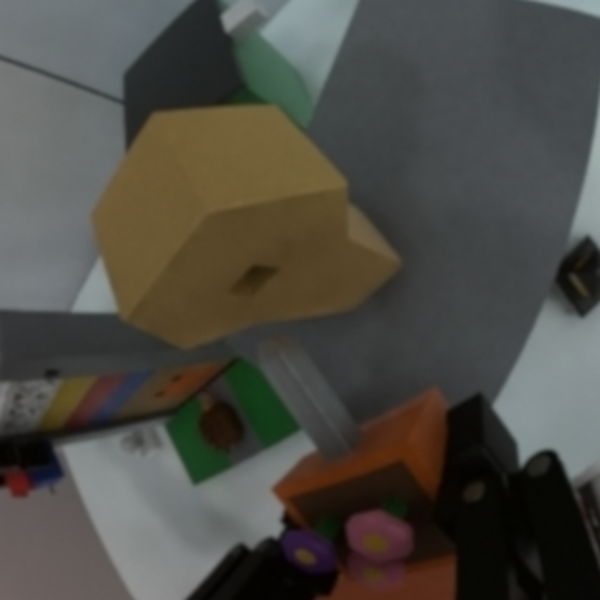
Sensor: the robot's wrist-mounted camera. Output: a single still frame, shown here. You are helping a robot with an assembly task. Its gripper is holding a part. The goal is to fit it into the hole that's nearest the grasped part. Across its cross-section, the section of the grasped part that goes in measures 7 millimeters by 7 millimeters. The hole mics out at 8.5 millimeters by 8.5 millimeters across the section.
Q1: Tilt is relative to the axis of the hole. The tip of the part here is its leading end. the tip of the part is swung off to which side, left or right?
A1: left
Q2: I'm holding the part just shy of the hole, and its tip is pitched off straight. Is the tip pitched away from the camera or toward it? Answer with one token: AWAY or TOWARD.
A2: TOWARD
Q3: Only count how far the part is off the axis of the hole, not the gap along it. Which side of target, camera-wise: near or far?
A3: Far.
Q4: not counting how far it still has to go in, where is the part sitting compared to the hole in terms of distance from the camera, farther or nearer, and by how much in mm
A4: farther, 11.4 mm
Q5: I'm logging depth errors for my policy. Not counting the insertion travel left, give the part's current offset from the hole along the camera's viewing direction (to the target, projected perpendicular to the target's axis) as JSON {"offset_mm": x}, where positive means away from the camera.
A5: {"offset_mm": 11.4}
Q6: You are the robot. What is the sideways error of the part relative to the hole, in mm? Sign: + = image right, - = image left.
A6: -3.2 mm
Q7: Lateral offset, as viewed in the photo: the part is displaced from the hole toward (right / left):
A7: Left
